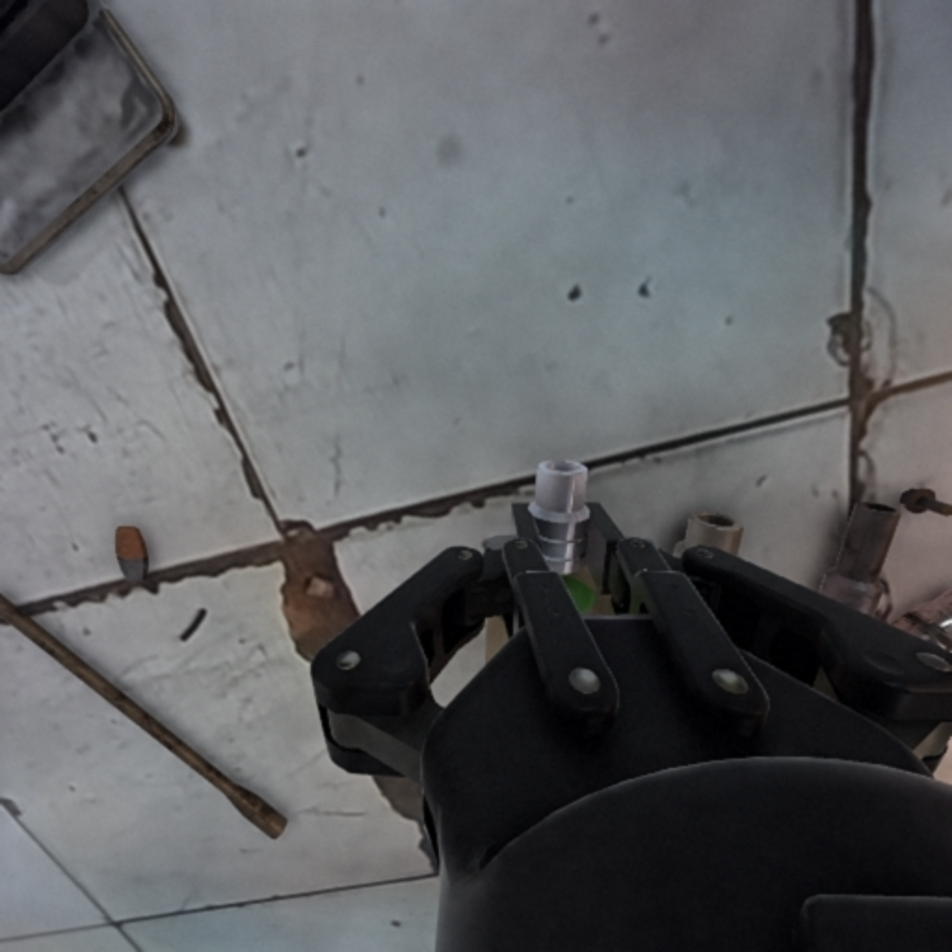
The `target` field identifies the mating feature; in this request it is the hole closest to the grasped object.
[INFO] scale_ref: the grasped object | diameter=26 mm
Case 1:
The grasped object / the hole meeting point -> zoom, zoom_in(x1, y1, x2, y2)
zoom_in(440, 420, 670, 650)
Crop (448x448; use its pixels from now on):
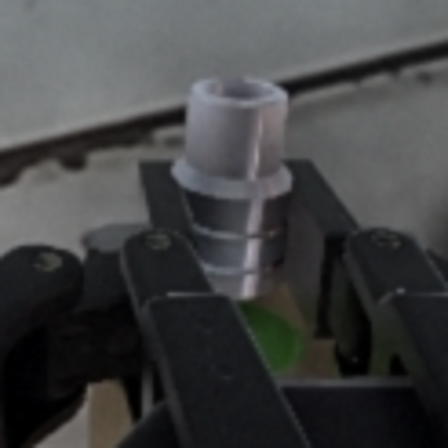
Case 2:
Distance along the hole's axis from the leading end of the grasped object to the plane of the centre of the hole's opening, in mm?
13.9 mm
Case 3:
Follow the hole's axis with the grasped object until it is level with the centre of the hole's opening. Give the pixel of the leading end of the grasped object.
(220, 322)
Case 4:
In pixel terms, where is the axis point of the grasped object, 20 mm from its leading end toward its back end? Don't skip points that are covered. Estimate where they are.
(230, 187)
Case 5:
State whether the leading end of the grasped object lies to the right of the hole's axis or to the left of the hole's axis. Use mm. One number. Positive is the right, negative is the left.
-3.8
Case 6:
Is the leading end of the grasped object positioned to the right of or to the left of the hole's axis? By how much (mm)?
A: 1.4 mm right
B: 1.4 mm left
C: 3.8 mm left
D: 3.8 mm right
C
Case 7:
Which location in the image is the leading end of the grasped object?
(224, 269)
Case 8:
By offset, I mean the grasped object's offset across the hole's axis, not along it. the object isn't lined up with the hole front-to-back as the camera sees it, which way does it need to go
forward, toward the camera
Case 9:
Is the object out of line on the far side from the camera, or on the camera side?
On the far side from the camera, 4.0 mm.
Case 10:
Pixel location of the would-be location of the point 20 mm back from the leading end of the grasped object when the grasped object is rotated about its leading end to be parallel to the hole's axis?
(231, 187)
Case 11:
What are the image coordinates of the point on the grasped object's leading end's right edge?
(285, 276)
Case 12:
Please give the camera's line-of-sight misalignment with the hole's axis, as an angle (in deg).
56
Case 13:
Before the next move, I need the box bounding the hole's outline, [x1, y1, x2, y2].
[176, 302, 299, 374]
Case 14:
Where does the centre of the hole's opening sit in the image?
(237, 335)
